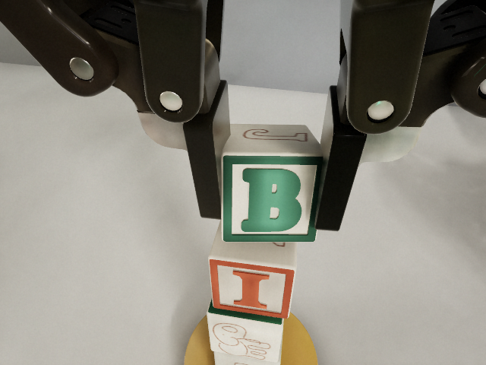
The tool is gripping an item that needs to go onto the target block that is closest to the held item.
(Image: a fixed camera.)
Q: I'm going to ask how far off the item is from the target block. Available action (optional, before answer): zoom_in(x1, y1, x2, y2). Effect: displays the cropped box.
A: zoom_in(150, 80, 380, 310)
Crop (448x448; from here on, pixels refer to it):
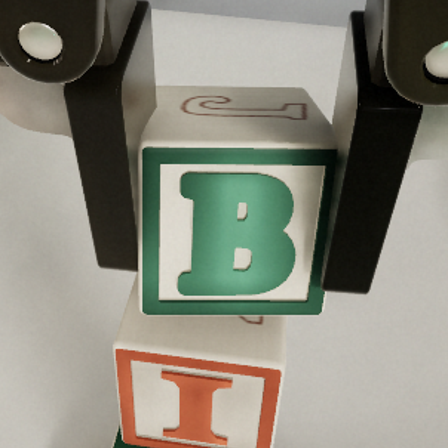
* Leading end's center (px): [223, 267]
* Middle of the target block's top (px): [208, 294]
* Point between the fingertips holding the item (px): [235, 234]
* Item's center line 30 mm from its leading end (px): [233, 111]
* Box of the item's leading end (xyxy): [138, 227, 324, 318]
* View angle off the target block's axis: 45°
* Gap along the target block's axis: 6.8 mm
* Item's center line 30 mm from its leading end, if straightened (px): [231, 124]
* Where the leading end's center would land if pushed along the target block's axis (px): [222, 294]
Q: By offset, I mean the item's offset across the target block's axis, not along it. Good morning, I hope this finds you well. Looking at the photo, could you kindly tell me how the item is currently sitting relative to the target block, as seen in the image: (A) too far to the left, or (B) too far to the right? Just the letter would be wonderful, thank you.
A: B
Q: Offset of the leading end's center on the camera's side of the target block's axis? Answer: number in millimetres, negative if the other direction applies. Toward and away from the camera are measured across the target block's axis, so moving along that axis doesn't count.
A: -0.3
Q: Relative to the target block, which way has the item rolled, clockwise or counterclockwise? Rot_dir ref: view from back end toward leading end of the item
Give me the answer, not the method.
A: Counterclockwise
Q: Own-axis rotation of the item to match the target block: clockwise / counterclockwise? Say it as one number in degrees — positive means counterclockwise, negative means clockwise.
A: -11
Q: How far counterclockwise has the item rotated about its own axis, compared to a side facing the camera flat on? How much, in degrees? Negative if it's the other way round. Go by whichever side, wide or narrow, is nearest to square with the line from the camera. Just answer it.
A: 7
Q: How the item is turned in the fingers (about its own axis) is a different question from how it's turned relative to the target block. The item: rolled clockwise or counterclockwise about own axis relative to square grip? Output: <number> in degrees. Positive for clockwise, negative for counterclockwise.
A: -10
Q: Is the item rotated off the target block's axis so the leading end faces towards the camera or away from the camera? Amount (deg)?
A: Towards, 10°
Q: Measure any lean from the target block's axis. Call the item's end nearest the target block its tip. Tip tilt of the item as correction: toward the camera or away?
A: As correction, the tip should be tilted 10° away from the camera.
